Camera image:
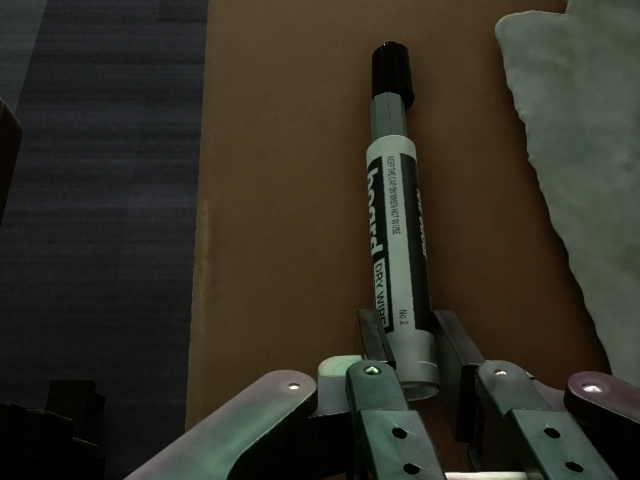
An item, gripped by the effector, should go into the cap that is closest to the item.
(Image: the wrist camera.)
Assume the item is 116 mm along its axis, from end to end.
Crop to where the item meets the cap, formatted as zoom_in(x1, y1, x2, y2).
zoom_in(310, 30, 450, 170)
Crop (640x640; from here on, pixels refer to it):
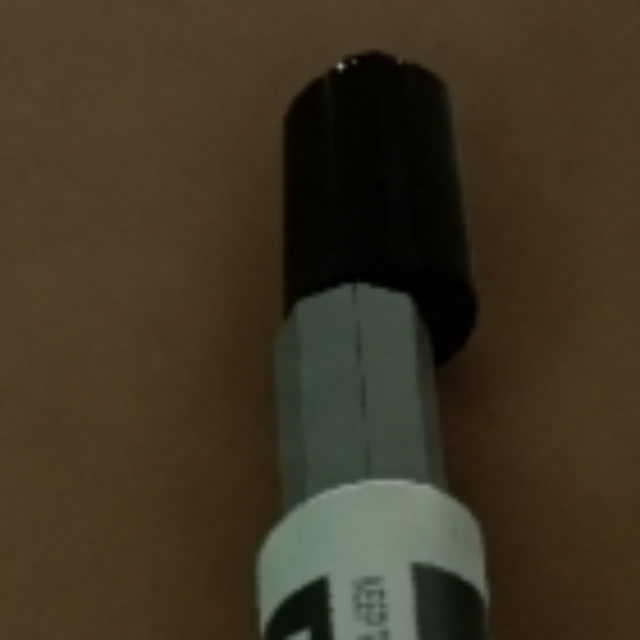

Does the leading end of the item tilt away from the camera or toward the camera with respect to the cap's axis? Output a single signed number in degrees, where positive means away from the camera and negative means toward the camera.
5

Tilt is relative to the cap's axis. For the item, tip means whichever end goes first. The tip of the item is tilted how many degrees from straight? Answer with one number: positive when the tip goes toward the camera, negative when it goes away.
-5°

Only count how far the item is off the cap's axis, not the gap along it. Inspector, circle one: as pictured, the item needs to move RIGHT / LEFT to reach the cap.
Right

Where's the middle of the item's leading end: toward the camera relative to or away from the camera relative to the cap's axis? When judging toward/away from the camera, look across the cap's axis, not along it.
Toward

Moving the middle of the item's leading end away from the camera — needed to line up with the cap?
Yes
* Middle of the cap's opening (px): [380, 326]
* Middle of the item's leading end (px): [351, 339]
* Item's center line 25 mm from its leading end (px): [369, 557]
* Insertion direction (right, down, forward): [0.01, -0.90, 0.45]
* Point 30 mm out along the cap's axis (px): [399, 605]
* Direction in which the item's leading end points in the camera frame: [0.01, -0.85, 0.53]
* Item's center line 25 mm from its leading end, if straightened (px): [366, 575]
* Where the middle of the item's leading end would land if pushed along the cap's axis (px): [349, 302]
